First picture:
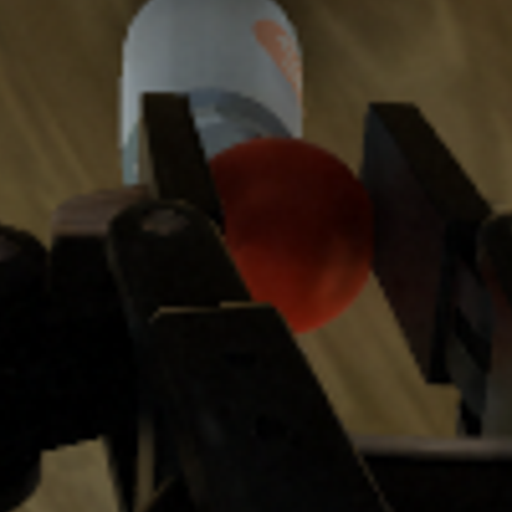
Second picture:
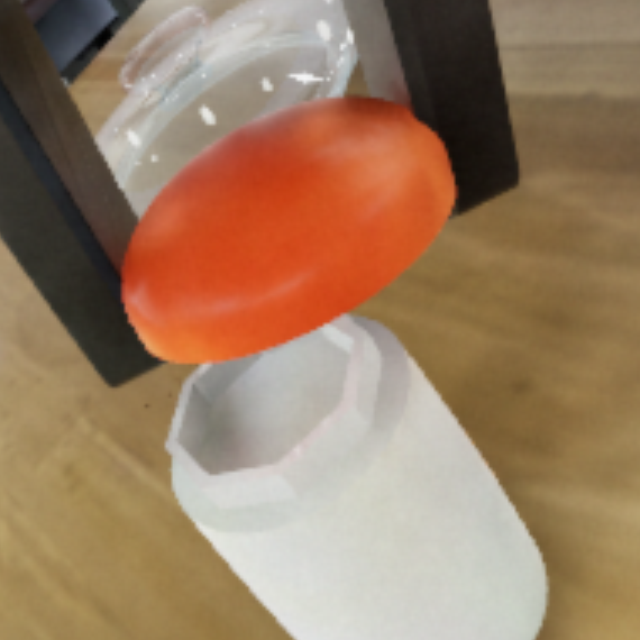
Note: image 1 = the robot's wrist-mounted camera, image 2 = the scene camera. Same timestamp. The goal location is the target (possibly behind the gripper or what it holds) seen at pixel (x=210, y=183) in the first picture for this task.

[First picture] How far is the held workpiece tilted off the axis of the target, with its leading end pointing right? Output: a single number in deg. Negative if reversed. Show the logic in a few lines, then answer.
Leading end at [272, 230]
10 mm back along its center line: [285, 259]
If it were straight, that would be at [276, 270]
The difference has a component of 10.1 px right
At about 7.32 px/mm, that's 10.1 / 7.32 = 1.4 mm
Its tail end leans asin(1.4 / 10) = 8° that way, so its leading end points left
Final answer: -8
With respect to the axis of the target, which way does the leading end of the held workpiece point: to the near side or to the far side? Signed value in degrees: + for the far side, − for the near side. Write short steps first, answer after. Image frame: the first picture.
Leading end at [272, 230]
10 mm back along its center line: [285, 259]
If it were straight, that would be at [276, 270]
The difference has a component of 10.3 px to the near side
At about 6.24 px/mm, that's 10.3 / 6.24 = 1.7 mm
Its tail end leans asin(1.7 / 10) = 10° that way, so its leading end points to the far side
Final answer: +10
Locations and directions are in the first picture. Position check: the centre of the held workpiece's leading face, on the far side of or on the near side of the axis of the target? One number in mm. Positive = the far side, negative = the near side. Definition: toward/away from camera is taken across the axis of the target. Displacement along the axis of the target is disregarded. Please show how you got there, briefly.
The first picture: leading end at [272, 230], target at [210, 183]
The second picture: leading end at [287, 260], target at [260, 392]
Let g be the gap along the axis, d the offset away from the first picture's camera, and s the offset to the right in the first picture
s ≈ 9.2 mm
In the first picture it looks 6.5 mm out along the axis: 0.5 g + 0.87 d - 0.04 s = 6.5
In the second picture it looks 7.4 mm out along the axis: 0.79 g - 0.6 d - 0.09 s = 7.4
Solving: g = 11.4 mm, d = 1.3 mm
Final answer: +1.3
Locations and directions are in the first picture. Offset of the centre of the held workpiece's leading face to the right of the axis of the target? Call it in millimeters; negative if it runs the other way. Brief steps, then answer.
Leading end at [272, 230], target at [210, 183]
Gap along the axis ≈ 11.4 mm
Pushed straight on, it lands at [269, 190]
Its miss has a component of 59.0 px right
Scale that way ≈ 6.44 px/mm
Offset = 59.0 / 6.44 = 9.2 mm
Final answer: +9.2
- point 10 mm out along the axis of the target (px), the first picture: [209, 217]
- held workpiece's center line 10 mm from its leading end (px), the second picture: [239, 149]
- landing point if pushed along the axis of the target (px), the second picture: [342, 347]
